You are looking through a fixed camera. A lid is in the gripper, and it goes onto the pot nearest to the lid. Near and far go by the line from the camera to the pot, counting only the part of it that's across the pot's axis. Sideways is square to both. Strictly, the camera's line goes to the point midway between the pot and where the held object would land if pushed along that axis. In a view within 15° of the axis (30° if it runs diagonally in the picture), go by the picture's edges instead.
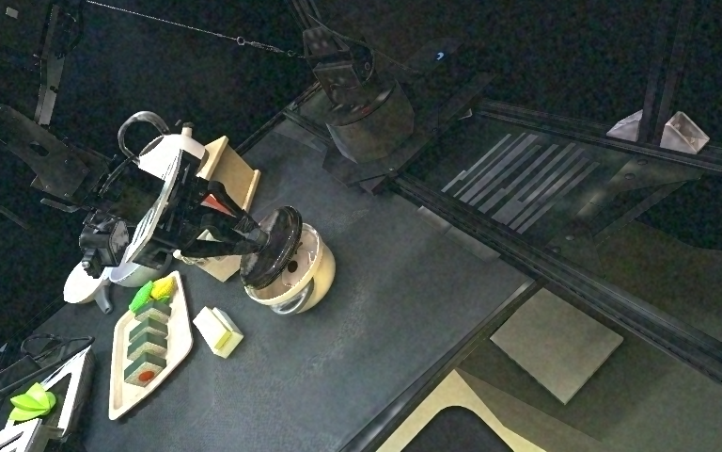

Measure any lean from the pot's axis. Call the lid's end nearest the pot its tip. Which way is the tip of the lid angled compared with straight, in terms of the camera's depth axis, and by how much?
Toward the camera, 7°

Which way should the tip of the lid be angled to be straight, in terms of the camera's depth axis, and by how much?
Away from the camera, 7°

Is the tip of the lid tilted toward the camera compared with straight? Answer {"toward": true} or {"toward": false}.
{"toward": true}

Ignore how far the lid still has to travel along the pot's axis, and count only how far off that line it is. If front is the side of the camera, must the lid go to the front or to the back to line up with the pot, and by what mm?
To the front, 10 mm.

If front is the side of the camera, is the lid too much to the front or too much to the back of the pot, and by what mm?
Too much to the back, 10 mm.

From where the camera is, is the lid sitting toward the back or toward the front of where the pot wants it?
back

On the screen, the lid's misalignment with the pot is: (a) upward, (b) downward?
(a) upward

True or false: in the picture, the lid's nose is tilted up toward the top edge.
True
